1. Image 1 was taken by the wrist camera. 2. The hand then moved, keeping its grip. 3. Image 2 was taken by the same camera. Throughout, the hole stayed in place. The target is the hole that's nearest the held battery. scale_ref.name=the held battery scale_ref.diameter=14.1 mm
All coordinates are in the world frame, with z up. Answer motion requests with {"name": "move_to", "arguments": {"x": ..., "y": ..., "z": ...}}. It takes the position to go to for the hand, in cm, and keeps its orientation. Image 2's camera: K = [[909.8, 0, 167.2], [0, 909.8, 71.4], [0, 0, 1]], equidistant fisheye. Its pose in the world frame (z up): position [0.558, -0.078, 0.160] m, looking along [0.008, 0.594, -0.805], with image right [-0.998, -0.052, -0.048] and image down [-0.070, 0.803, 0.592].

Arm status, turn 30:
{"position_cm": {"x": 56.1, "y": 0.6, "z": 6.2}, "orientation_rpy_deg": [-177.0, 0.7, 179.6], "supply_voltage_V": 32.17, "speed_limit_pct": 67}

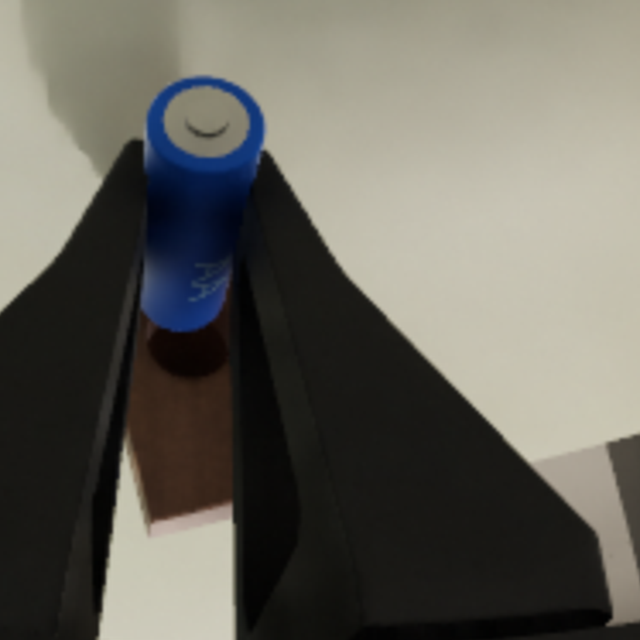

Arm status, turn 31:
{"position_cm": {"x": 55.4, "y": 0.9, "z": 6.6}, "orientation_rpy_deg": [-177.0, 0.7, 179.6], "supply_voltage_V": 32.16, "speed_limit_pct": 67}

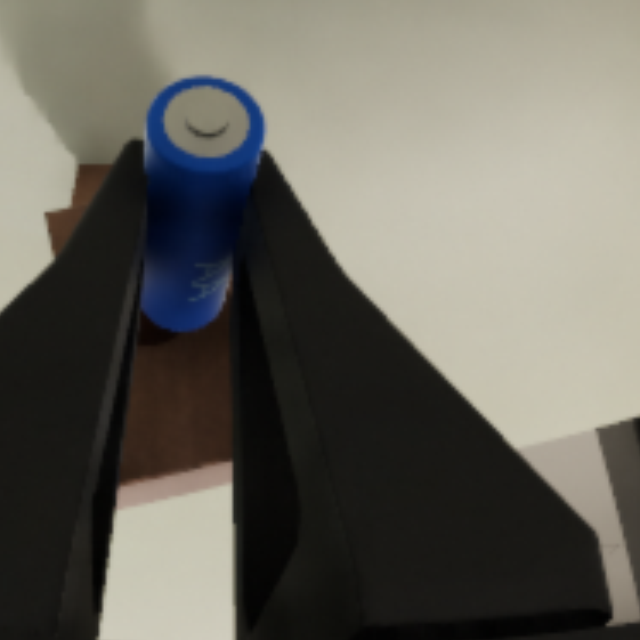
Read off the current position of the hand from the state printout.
{"x": 55.4, "y": 0.9, "z": 6.6}
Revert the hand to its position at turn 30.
{"name": "move_to", "arguments": {"x": 56.1, "y": 0.6, "z": 6.2}}
